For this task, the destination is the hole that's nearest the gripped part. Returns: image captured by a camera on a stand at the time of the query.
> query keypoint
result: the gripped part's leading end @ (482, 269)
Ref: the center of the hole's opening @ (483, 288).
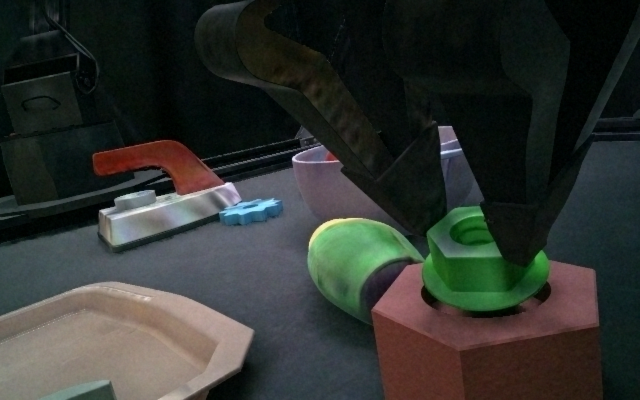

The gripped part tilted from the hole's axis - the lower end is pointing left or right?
right

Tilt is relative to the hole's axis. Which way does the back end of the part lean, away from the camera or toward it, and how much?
Toward the camera, 17.2 degrees.

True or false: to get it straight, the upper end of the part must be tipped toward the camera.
False

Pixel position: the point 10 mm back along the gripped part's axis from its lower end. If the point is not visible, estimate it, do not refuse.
(478, 239)

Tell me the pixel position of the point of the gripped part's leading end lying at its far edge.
(478, 234)

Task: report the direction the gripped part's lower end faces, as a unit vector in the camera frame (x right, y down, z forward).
[0.28, 0.84, 0.46]

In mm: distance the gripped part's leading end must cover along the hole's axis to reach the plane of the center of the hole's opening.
5.8 mm

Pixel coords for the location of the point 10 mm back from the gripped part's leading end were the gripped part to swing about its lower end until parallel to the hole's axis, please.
(479, 234)

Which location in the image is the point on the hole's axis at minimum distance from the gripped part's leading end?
(481, 268)

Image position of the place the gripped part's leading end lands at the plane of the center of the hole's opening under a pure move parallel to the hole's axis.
(484, 288)

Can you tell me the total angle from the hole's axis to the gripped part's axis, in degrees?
17.3
